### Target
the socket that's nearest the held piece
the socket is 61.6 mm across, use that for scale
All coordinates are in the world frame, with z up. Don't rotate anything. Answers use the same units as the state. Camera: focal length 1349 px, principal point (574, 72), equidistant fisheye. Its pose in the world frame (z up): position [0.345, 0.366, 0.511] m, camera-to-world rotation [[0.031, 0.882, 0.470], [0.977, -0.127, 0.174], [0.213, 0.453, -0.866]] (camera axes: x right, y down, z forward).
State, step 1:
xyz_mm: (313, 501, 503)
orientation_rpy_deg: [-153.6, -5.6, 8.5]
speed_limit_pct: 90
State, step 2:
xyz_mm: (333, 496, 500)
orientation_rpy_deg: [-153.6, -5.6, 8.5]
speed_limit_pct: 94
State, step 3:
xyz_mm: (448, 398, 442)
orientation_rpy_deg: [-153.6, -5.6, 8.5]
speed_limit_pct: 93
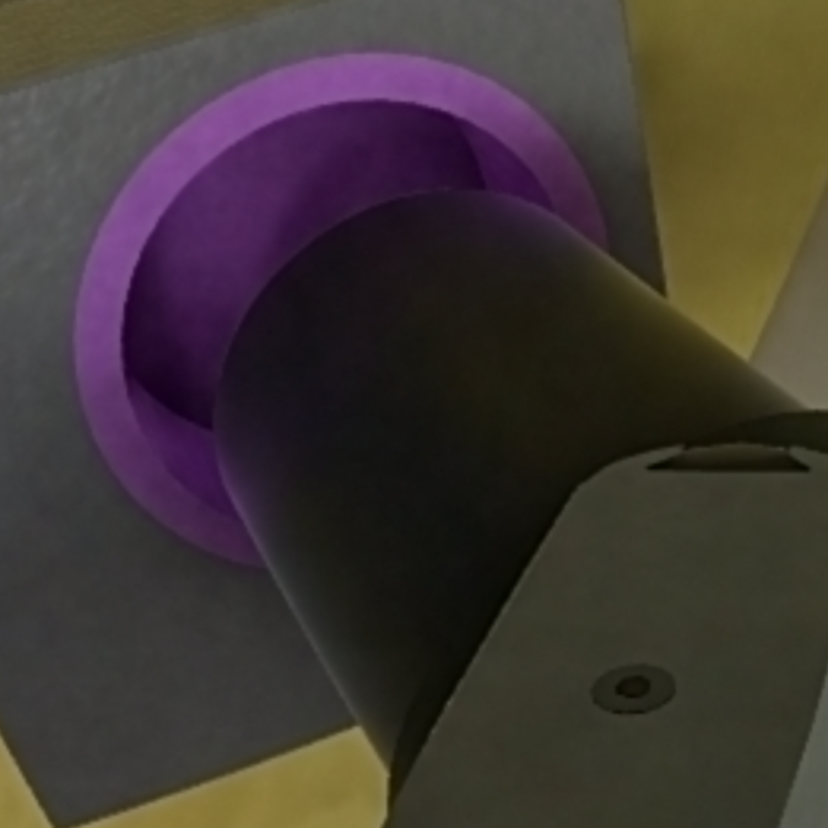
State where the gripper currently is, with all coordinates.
(448, 398, 442)
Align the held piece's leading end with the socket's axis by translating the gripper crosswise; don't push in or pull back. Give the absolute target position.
(442, 393, 442)
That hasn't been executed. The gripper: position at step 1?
(313, 501, 503)
